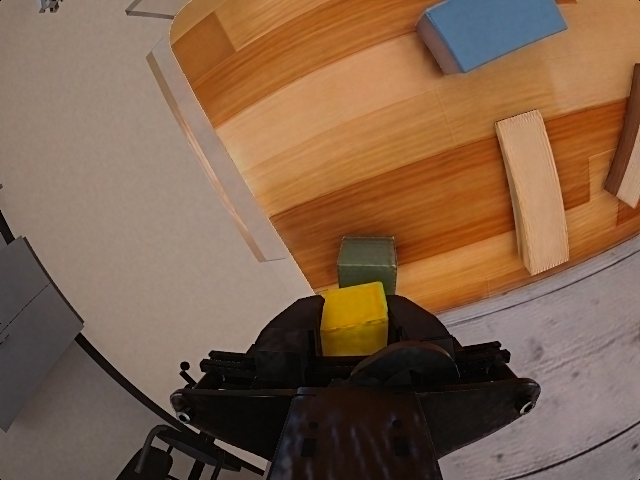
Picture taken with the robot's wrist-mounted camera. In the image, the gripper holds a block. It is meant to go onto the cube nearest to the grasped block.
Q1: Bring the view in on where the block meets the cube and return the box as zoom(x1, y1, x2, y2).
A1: zoom(270, 230, 430, 390)
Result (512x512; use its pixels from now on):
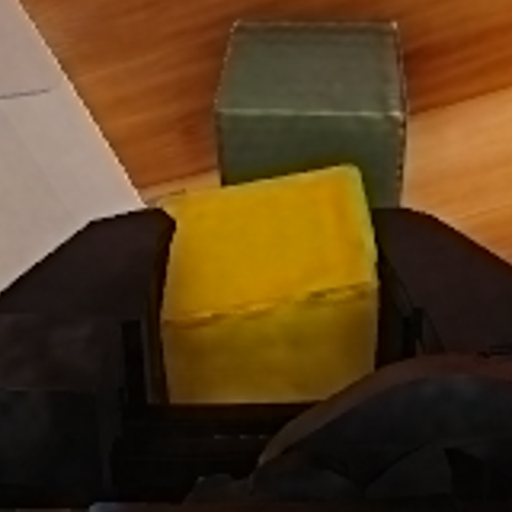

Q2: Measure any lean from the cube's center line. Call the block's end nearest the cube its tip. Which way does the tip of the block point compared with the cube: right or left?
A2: Left

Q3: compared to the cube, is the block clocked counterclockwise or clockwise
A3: counterclockwise

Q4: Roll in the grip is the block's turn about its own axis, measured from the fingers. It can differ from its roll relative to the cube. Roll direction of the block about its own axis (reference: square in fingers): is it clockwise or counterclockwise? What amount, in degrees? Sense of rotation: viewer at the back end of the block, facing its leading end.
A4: counterclockwise, 9 degrees

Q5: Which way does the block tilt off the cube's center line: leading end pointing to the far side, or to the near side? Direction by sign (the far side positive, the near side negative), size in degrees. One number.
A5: +9

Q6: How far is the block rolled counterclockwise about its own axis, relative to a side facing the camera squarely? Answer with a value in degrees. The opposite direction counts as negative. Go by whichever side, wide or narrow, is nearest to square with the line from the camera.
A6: +8
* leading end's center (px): [274, 258]
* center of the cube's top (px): [310, 187]
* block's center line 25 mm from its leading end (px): [279, 374]
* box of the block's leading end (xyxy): [155, 158, 381, 344]
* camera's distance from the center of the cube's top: 14.3 cm
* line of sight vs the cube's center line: 41 degrees
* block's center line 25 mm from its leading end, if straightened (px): [258, 394]
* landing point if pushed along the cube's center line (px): [281, 189]
